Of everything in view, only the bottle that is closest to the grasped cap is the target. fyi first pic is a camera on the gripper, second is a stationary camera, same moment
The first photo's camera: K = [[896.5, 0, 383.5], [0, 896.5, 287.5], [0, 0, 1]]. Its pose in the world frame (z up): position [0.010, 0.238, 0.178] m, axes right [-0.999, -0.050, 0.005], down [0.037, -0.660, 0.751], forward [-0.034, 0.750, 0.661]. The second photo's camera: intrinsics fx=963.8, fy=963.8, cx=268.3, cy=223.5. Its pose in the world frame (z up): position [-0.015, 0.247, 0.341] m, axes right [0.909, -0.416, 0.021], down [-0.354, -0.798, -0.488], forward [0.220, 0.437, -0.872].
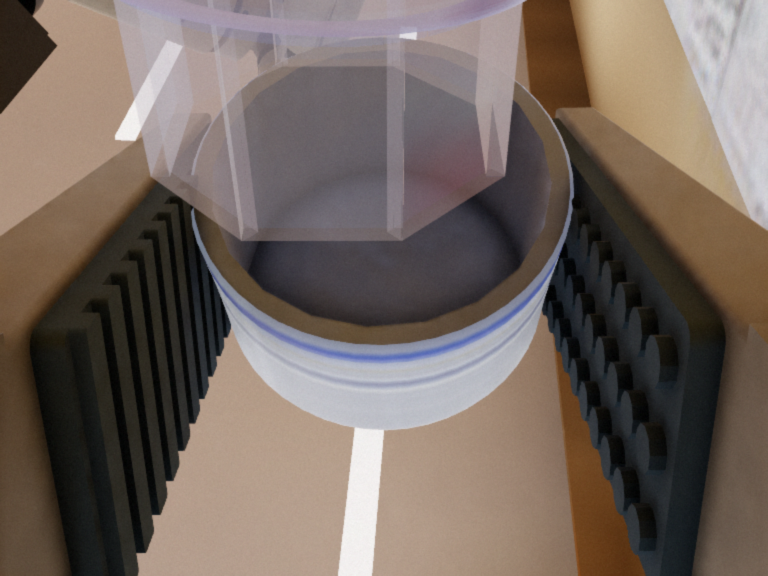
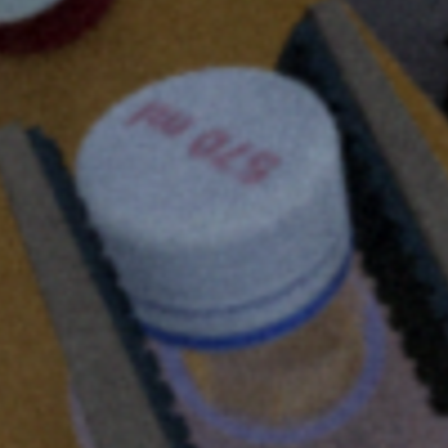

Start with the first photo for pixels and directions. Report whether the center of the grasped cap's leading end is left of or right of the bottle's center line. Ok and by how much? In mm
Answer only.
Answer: 3.9 mm right
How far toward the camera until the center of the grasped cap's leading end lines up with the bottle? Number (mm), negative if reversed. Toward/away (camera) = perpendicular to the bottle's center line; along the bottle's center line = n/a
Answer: 4.6
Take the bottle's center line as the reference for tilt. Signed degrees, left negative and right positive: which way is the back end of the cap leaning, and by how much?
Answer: +2°
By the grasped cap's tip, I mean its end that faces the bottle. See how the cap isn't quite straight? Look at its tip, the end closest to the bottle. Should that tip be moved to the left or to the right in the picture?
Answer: Right
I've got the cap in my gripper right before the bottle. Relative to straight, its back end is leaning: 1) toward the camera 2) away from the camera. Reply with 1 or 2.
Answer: 2
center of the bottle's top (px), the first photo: (333, 137)
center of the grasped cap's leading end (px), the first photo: (380, 175)
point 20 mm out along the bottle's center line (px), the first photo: (342, 321)
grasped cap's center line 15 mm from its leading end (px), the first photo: (383, 263)
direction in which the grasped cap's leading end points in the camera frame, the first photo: [-0.02, -0.49, -0.87]
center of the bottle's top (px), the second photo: (269, 294)
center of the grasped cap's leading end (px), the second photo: (231, 256)
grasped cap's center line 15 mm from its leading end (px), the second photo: (210, 175)
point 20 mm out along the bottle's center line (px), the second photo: (273, 226)
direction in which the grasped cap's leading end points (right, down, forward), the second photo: [0.15, 0.71, 0.69]
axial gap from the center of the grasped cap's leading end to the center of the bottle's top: 6.9 mm
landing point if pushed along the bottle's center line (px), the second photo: (231, 278)
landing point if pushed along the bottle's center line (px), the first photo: (380, 106)
